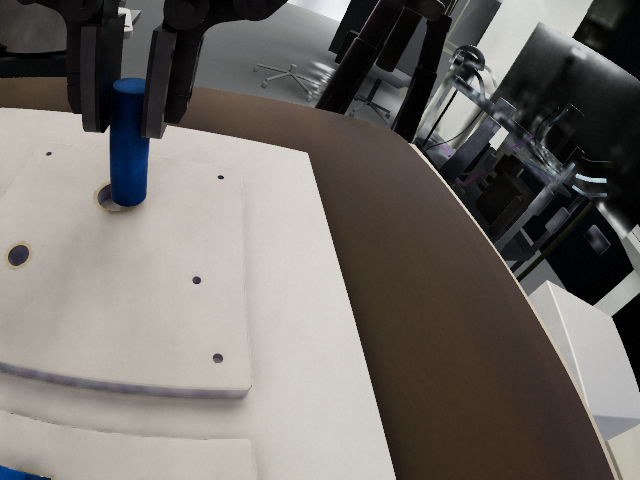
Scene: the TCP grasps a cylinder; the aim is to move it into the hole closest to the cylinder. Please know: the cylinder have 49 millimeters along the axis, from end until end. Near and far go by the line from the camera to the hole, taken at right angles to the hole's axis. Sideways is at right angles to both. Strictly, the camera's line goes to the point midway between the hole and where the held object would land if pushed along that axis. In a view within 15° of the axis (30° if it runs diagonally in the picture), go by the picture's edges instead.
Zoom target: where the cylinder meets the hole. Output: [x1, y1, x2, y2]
[40, 60, 240, 260]
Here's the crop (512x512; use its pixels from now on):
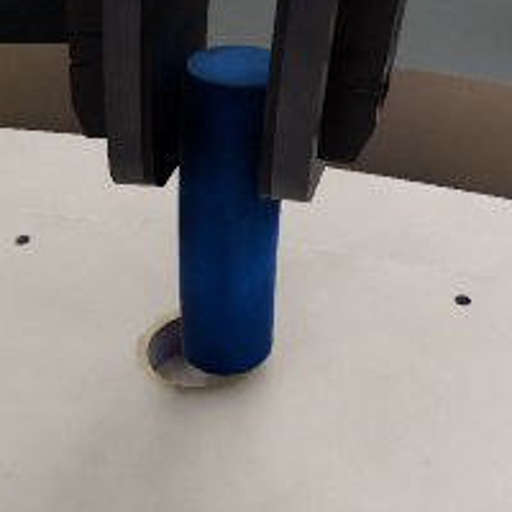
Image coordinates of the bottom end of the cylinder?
(227, 345)
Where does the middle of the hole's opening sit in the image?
(198, 347)
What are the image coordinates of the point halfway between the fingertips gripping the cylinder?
(230, 115)
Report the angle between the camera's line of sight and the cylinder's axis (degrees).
49°
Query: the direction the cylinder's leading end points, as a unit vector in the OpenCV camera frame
[-0.36, 0.67, 0.65]
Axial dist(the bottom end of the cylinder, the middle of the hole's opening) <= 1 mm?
Yes
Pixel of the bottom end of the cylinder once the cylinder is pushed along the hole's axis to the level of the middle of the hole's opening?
(227, 348)
